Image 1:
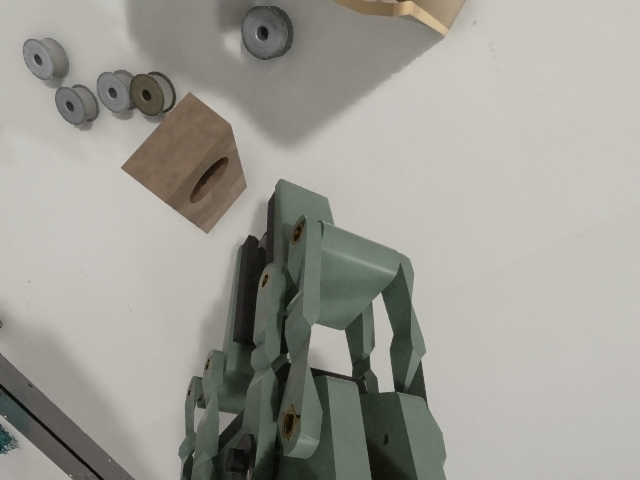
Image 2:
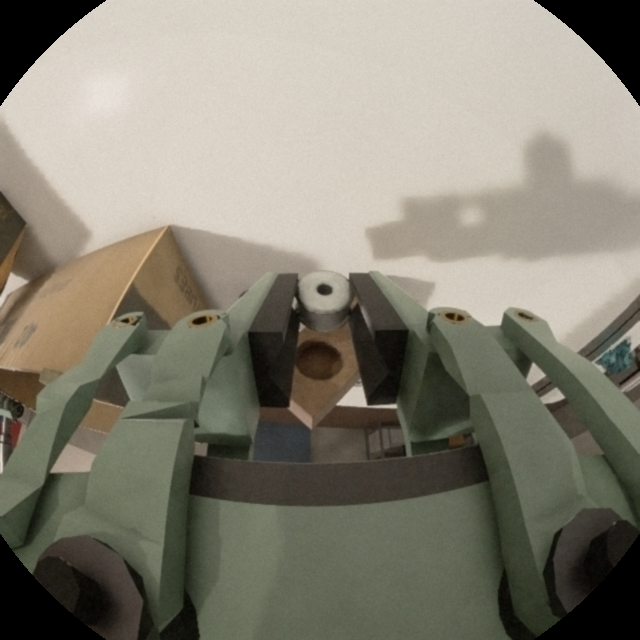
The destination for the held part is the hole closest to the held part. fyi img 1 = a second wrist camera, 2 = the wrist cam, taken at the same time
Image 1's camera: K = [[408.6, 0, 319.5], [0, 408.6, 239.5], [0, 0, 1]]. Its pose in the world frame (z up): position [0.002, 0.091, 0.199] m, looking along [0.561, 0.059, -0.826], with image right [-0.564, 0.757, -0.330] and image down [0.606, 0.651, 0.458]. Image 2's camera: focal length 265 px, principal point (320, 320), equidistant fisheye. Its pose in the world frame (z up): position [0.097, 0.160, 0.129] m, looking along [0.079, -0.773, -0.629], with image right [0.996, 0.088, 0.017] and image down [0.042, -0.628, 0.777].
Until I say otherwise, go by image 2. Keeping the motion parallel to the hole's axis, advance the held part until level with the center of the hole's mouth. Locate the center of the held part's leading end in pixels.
(320, 352)

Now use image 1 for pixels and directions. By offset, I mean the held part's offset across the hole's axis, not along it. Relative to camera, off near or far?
Far

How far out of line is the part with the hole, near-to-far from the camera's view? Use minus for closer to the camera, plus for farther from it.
+2.6 mm

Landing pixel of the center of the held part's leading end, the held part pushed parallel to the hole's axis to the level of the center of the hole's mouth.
(212, 179)

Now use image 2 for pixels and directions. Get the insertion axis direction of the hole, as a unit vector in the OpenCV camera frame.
[-0.03, 0.63, 0.78]

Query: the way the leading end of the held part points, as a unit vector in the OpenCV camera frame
[-0.03, 0.61, 0.79]

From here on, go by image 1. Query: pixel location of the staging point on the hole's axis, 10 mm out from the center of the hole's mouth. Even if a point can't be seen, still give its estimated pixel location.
(228, 195)

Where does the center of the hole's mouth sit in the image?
(209, 180)

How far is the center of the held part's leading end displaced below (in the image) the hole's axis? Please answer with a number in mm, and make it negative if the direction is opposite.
-1.2

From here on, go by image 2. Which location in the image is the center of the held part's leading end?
(323, 310)

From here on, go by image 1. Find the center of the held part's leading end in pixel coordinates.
(272, 225)

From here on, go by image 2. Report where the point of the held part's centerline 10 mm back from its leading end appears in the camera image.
(324, 292)

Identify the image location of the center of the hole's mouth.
(319, 357)

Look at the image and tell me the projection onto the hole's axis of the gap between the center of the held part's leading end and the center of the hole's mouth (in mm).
31.6

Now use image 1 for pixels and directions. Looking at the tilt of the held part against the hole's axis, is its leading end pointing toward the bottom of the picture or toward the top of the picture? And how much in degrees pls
0.9° up

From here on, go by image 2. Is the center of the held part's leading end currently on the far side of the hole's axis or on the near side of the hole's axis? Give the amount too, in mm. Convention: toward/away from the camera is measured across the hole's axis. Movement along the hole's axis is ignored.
2.9 mm to the far side
